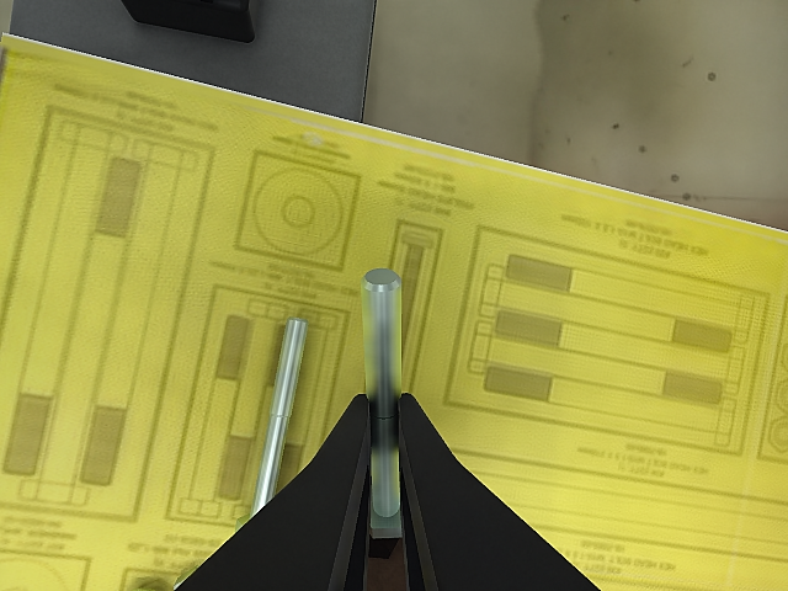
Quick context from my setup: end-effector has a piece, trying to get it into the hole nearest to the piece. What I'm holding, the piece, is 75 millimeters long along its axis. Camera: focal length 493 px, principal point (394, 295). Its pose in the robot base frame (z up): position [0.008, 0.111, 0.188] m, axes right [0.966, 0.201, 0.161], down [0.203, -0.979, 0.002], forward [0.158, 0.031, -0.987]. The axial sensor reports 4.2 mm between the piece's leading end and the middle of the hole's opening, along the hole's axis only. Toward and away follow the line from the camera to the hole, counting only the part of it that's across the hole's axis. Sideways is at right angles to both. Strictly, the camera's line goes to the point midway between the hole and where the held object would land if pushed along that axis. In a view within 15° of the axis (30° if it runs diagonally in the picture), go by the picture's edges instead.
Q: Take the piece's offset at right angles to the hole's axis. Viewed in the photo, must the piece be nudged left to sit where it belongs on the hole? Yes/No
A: Yes

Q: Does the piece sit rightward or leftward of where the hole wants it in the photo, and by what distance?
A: Rightward, 2 mm

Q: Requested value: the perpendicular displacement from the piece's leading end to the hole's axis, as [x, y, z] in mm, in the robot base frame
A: [-2.8, -1.1, 1.6]

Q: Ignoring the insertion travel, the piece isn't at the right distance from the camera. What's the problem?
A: It's too far from the camera.

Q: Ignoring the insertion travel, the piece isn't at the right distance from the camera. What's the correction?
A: Bring it closer to the camera.

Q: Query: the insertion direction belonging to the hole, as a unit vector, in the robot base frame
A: [0.00, -0.82, -0.57]

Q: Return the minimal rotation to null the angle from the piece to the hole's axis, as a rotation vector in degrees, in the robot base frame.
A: [0, 9, -12]

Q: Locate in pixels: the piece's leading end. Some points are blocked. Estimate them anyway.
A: (386, 516)

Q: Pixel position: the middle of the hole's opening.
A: (372, 530)

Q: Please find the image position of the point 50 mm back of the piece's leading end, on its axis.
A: (383, 378)

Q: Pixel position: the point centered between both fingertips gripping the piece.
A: (384, 414)

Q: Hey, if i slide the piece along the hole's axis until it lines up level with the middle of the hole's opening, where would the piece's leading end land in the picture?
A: (382, 525)

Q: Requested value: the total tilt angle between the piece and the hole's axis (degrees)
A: 15 degrees
